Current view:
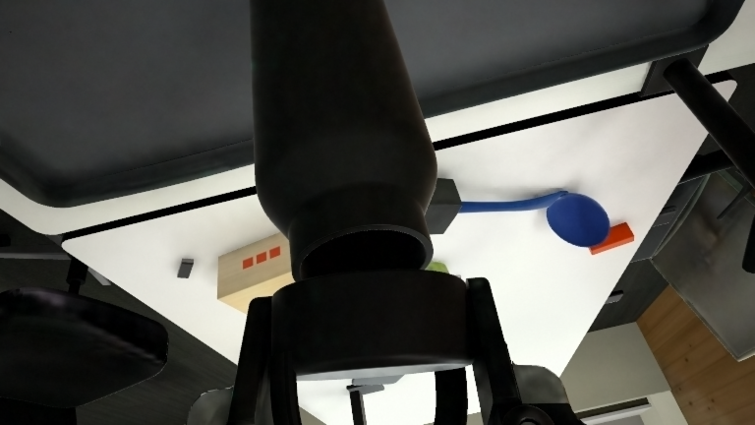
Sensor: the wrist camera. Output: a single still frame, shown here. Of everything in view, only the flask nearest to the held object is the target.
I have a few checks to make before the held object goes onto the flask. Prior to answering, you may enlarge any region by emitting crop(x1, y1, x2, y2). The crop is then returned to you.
crop(140, 25, 540, 425)
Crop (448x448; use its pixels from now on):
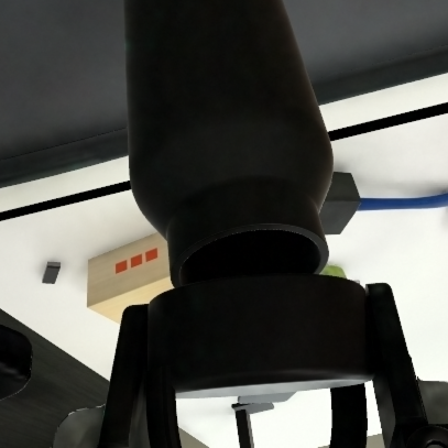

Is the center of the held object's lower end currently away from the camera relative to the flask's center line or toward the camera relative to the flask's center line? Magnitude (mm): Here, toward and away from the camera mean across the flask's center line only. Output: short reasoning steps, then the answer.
Leading end at (257, 300), flask at (251, 270)
Gap along the axis ≈ 18.0 mm
Pushed straight on, it lands at (247, 246)
Its miss has a component of 24.1 px toward the camera
Scale that way ≈ 1.6 px/mm
Offset = 24.1 / 1.6 = 15.1 mm
=> 15.1 mm toward

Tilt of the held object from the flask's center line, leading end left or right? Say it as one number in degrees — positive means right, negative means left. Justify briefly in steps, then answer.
Leading end at (257, 300)
30 mm back along its center line: (265, 414)
If it were straight, that would be at (276, 409)
The difference has a component of 12.9 px left
At about 3.94 px/mm, that's 12.9 / 3.94 = 3.3 mm
Its back end leans asin(3.3 / 30) = 6° that way, so its leading end points right
=> +6

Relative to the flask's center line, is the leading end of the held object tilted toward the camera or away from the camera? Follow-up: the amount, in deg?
13° toward

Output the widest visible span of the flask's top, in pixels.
161

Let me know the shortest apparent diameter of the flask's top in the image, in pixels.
78

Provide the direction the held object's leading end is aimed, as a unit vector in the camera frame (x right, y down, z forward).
[-0.07, -0.93, 0.37]

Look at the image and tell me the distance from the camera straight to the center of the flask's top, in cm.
16.9 cm
